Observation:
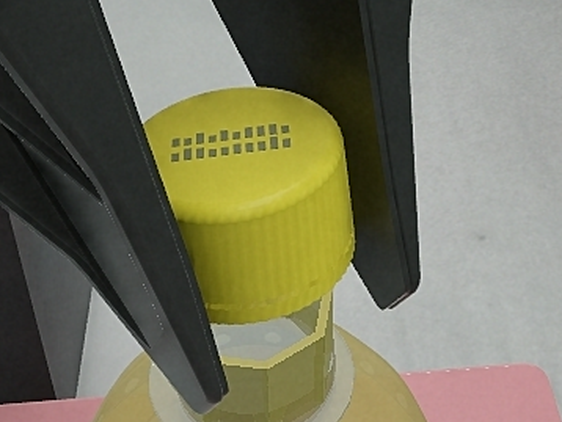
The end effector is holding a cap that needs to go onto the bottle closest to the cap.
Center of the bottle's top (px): x=247, y=300
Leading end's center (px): x=248, y=250
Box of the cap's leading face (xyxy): [141, 185, 354, 326]
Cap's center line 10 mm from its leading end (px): x=238, y=197
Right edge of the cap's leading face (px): x=354, y=237
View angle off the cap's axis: 50°
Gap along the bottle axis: 6.5 mm
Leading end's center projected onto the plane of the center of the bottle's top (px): x=249, y=280

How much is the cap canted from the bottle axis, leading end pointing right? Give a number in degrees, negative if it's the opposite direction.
+5

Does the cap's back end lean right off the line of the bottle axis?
No

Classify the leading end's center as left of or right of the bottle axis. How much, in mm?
0.5 mm right

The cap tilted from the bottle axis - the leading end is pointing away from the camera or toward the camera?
Toward

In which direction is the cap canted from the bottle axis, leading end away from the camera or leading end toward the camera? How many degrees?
6° toward

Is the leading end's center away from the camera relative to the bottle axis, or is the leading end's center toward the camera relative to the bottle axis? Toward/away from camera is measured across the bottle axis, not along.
Away
